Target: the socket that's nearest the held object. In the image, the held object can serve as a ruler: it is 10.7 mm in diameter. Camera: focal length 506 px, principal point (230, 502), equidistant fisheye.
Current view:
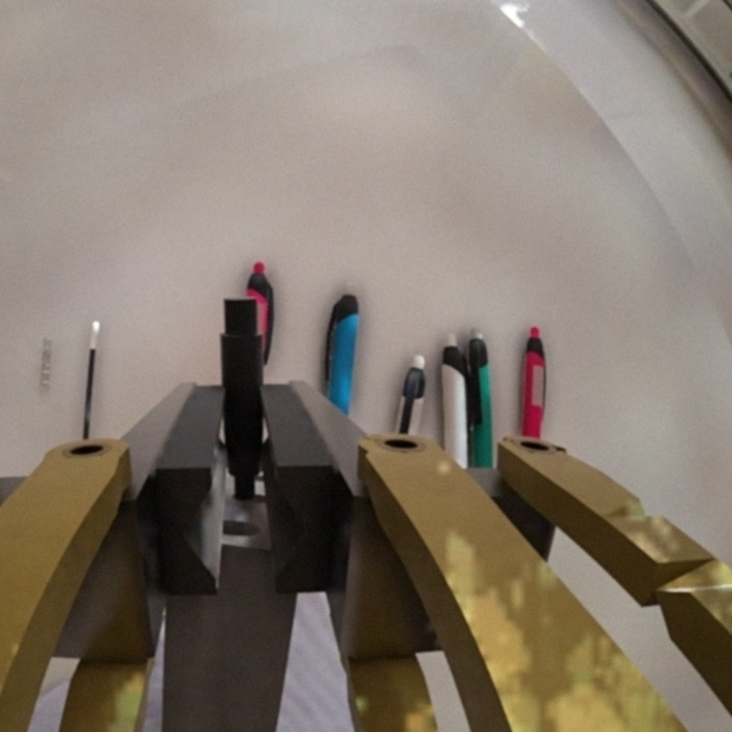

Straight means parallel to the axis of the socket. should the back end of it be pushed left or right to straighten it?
right

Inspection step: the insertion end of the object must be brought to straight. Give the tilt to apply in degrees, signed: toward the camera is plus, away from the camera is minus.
13°

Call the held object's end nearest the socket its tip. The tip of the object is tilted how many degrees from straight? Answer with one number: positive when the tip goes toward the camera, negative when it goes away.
-13°

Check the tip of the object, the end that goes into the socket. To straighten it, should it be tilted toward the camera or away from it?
Toward the camera

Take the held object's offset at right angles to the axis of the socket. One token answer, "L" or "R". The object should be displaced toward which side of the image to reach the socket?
R

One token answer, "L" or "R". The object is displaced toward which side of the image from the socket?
L
